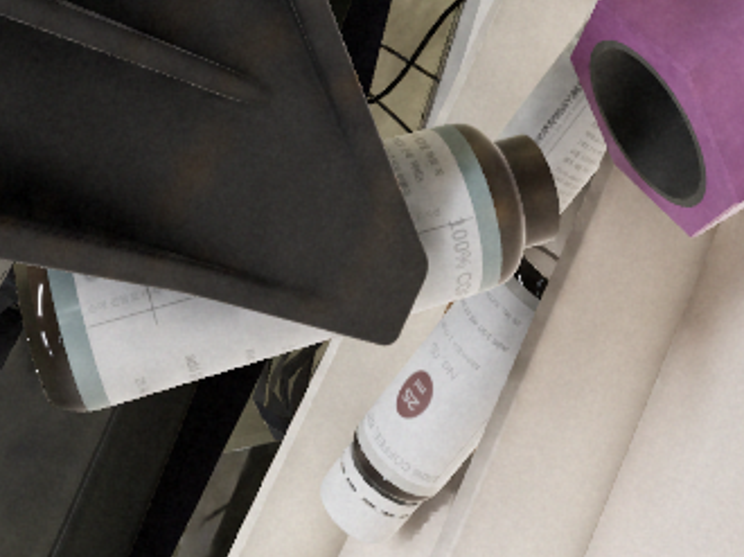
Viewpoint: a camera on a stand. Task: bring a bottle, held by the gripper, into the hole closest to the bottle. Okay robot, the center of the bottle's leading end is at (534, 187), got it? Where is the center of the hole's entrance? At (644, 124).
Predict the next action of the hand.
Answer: Tilt the bottle's rear end 12.9 degrees toward the bottom of the picture and 5.7 degrees to the far side, pivoting on its leading end. Shift the bottle 0.8 mm to the far side. Then push it straight in.
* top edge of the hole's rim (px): (601, 51)
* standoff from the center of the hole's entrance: 19.8 mm
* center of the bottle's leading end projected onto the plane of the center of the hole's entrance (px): (646, 124)
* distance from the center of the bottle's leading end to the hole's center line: 0.8 mm
